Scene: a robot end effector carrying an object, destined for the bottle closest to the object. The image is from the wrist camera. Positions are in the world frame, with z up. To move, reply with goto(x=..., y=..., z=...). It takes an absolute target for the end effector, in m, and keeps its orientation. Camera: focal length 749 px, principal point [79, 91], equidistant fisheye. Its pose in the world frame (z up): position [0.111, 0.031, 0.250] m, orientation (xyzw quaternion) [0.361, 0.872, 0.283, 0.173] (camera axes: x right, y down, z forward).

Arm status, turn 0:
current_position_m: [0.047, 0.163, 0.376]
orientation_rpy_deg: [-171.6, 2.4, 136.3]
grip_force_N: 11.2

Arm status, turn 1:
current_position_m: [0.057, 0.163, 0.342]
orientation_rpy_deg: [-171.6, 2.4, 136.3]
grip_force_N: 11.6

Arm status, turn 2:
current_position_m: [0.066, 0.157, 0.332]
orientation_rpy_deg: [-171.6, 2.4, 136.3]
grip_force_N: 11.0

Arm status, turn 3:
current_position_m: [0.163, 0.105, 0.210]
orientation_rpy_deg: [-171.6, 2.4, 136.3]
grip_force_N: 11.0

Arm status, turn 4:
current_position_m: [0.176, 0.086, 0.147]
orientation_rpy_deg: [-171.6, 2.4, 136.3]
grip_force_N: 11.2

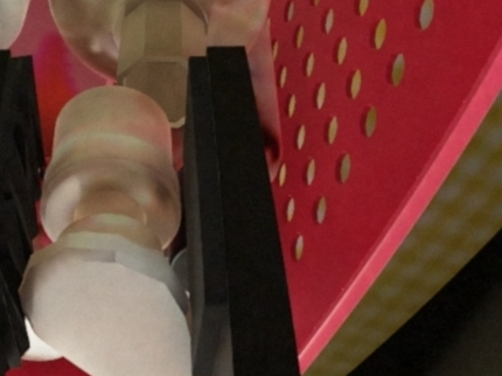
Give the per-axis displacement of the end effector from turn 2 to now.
[0.110, -0.071, -0.185]
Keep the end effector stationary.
goto(x=0.176, y=0.086, z=0.147)
